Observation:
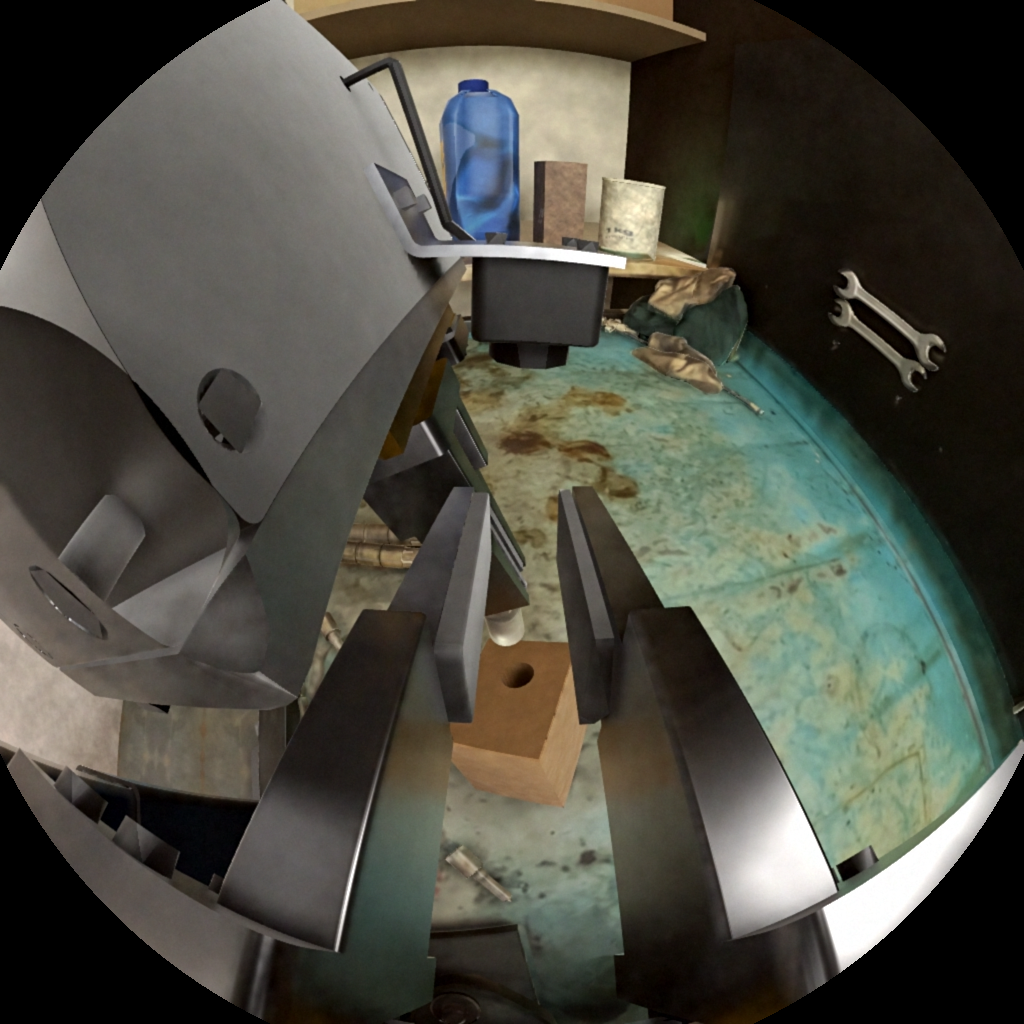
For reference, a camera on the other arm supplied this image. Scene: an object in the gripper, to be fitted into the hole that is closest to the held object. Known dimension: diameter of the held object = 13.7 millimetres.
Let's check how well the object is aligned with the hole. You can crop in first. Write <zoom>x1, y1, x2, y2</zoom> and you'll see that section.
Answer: <zoom>430, 600, 570, 740</zoom>
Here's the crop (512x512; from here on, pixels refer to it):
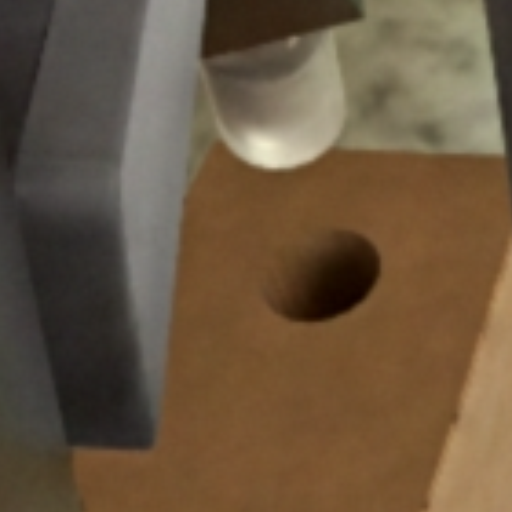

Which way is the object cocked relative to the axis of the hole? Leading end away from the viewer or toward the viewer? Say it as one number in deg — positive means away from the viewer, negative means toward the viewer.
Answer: 18

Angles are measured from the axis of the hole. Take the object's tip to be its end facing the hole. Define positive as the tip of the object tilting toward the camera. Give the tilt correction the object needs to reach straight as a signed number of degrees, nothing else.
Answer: 18

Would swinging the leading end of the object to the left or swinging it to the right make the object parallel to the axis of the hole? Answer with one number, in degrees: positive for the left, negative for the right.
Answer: -3

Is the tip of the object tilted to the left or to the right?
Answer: The tip is tilted to the left.
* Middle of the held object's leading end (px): (281, 114)
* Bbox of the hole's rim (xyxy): [260, 228, 380, 323]
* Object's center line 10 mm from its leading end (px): (269, 65)
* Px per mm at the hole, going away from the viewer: 6.1
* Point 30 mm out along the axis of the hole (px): (246, 97)
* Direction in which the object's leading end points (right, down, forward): [0.12, 0.74, 0.66]
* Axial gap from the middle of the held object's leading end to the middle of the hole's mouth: 0.0252 m
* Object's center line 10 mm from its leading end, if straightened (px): (255, 46)
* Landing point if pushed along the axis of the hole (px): (340, 261)
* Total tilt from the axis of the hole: 18°
